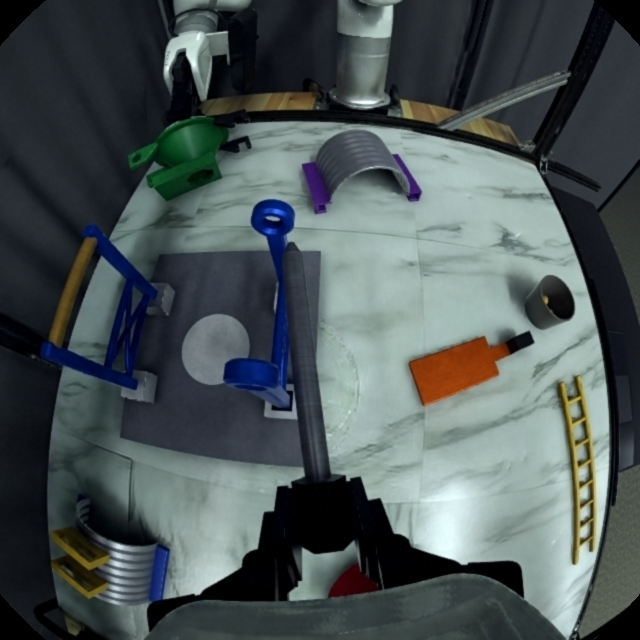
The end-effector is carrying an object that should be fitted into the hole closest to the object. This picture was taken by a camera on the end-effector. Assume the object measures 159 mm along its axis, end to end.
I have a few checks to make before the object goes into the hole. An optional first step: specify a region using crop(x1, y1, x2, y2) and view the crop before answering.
crop(240, 180, 370, 310)
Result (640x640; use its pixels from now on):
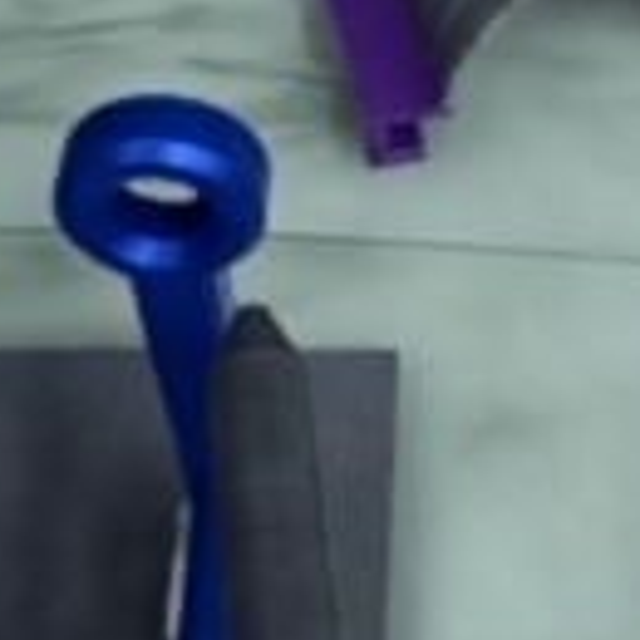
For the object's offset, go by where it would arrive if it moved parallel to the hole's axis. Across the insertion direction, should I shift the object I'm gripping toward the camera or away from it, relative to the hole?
I should shift it away from the camera.
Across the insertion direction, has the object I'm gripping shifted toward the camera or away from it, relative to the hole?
It has shifted toward the camera.
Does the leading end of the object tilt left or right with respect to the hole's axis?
left
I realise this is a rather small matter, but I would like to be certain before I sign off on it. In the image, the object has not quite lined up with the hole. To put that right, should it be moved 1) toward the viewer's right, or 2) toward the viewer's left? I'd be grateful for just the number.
2
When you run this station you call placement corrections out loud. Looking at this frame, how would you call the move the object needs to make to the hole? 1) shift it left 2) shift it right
1
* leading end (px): [251, 312]
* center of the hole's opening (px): [156, 224]
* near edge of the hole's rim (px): [160, 182]
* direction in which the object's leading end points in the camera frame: [-0.13, -0.93, 0.35]
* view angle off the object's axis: 53.7°
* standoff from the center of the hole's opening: 18.1 mm
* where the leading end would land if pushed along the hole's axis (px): [264, 197]
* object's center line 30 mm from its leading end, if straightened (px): [227, 536]
